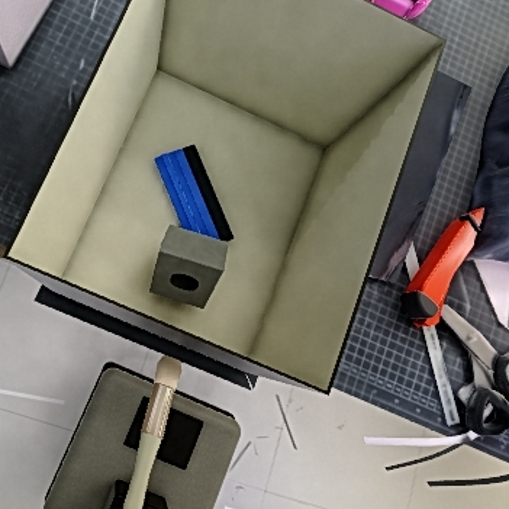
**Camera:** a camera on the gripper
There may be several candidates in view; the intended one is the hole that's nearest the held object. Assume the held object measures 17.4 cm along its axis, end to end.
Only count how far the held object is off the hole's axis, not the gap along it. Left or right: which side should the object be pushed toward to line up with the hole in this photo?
left

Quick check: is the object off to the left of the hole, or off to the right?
It's off to the right.

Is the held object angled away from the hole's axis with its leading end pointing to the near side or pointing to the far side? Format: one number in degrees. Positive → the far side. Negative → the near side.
+2

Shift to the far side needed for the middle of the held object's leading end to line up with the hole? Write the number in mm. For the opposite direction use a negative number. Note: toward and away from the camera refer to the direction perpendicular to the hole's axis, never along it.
-5.9

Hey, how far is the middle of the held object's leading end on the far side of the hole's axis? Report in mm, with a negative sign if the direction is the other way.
+5.9
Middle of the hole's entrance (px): (184, 282)
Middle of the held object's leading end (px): (171, 359)
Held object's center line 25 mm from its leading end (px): (162, 395)
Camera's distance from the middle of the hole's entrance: 21.2 cm
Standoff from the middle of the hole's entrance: 64.1 mm
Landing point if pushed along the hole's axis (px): (189, 289)
